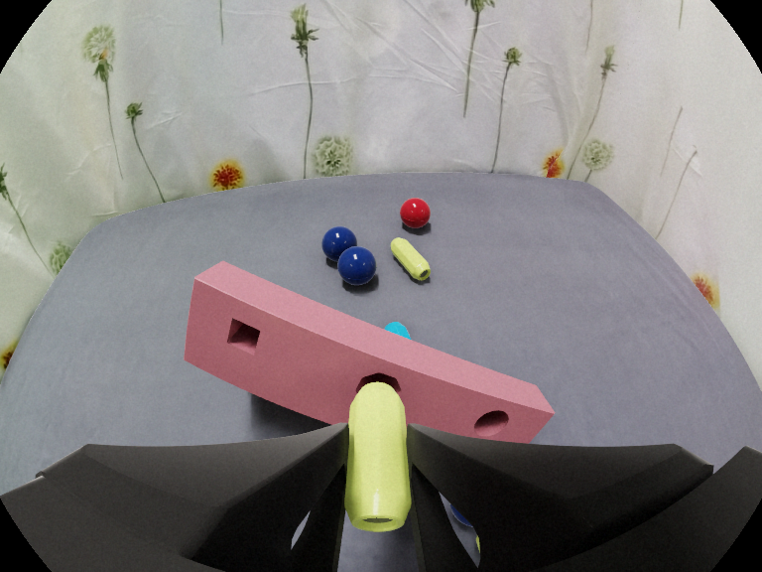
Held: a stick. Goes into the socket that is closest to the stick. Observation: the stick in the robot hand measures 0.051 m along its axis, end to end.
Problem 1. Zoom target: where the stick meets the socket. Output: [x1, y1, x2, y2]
[210, 212, 570, 572]
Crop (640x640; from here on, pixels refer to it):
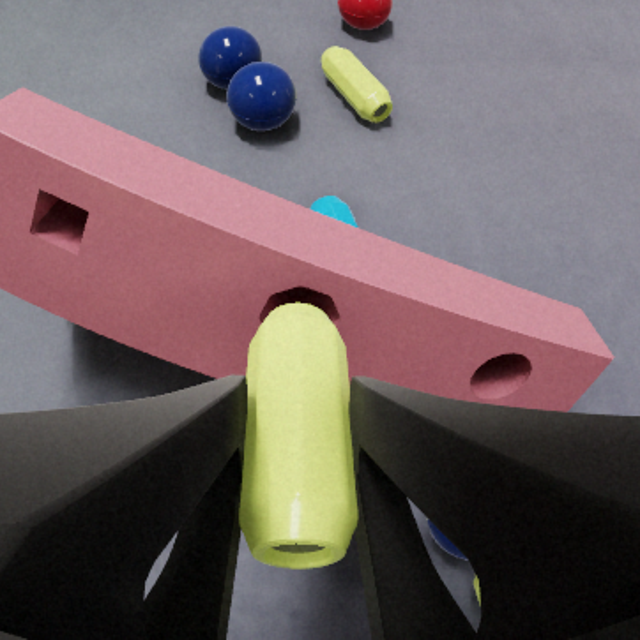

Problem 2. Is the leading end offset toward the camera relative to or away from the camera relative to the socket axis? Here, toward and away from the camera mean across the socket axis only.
toward

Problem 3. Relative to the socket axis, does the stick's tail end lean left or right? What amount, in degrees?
0.0 degrees

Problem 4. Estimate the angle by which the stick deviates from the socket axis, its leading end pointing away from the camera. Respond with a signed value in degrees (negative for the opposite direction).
-4.7

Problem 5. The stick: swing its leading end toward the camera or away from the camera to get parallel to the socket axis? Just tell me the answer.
away

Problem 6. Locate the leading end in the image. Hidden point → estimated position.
(297, 325)

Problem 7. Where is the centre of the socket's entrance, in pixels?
(299, 318)

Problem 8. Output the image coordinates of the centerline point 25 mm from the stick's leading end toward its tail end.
(297, 421)

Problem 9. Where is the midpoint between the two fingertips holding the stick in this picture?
(298, 409)

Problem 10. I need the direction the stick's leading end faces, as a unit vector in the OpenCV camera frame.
[-0.01, -0.40, 0.91]

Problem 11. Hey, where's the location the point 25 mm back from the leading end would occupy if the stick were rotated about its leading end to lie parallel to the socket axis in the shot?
(297, 414)

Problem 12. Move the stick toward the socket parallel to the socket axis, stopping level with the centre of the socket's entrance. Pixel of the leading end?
(297, 282)

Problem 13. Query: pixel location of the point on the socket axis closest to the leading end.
(300, 362)
